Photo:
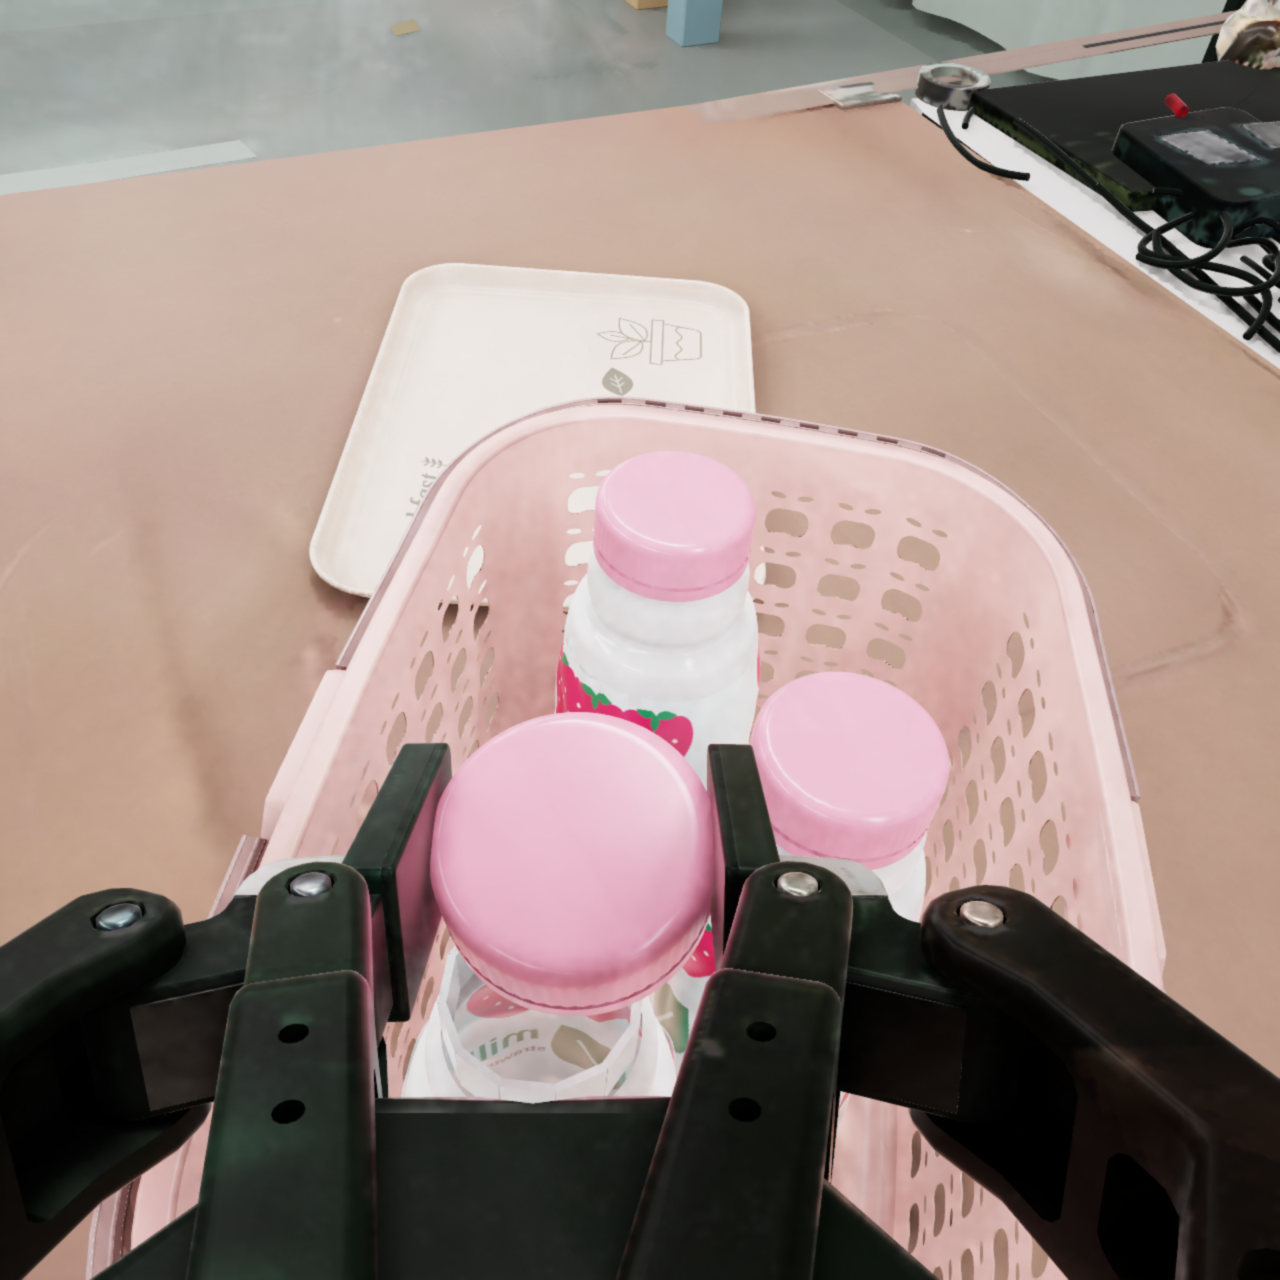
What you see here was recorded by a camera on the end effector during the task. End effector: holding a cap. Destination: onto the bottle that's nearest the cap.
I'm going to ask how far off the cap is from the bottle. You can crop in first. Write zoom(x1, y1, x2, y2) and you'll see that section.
zoom(390, 740, 870, 1220)
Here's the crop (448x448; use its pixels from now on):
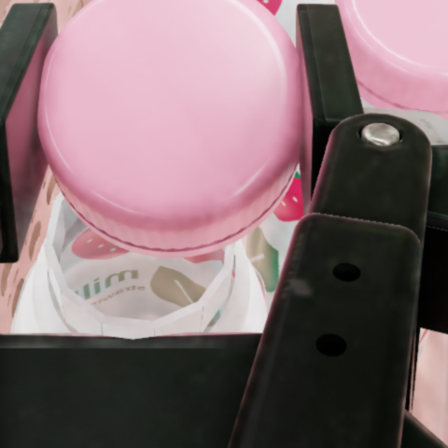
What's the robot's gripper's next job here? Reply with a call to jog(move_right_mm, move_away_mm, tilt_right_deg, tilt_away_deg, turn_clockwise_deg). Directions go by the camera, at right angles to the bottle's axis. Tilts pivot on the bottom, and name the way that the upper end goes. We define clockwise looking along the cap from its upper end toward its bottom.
jog(-5.5, -2.3, 4, 10, 0)
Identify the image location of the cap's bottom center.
(176, 127)
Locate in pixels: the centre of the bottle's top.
(141, 231)
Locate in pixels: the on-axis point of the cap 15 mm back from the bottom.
(170, 90)
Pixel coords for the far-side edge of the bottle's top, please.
(143, 145)
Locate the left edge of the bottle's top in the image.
(44, 232)
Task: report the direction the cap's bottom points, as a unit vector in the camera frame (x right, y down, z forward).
[0.00, 0.54, 0.84]
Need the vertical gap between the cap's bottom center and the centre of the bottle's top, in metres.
0.0319 m
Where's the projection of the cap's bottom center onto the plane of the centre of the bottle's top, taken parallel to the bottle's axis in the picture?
(172, 219)
